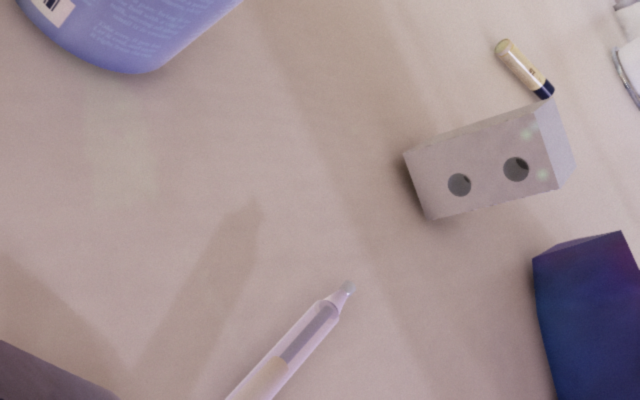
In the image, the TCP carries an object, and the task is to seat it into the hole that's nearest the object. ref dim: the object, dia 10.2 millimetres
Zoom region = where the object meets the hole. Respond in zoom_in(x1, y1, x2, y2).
zoom_in(250, 140, 510, 400)
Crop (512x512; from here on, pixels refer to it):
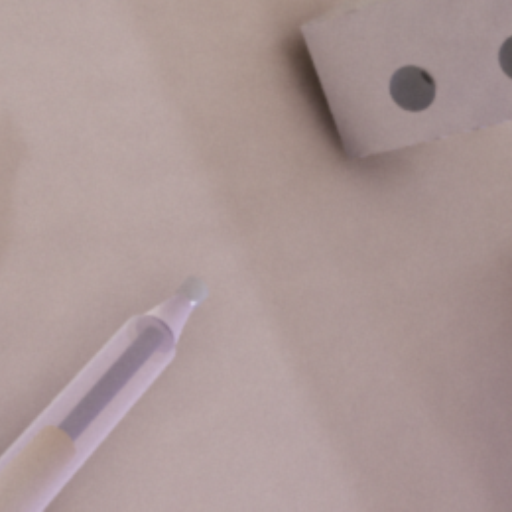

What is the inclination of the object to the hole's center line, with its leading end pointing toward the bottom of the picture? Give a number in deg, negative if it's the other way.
-12

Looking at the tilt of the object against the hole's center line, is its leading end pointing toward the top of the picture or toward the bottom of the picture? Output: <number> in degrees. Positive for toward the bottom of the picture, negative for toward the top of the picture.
-12

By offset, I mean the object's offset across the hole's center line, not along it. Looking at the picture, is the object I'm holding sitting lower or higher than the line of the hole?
lower

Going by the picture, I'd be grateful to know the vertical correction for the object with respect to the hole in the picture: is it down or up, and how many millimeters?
Up, 5 mm

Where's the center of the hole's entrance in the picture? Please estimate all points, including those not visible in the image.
(412, 88)

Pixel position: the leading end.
(196, 287)

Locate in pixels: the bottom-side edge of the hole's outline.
(410, 111)

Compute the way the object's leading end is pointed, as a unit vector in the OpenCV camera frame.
[0.53, -0.46, 0.71]

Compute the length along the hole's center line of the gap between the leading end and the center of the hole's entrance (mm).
118 mm

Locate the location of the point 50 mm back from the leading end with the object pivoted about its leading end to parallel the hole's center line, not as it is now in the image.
(43, 418)

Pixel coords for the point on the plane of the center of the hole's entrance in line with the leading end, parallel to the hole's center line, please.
(408, 106)
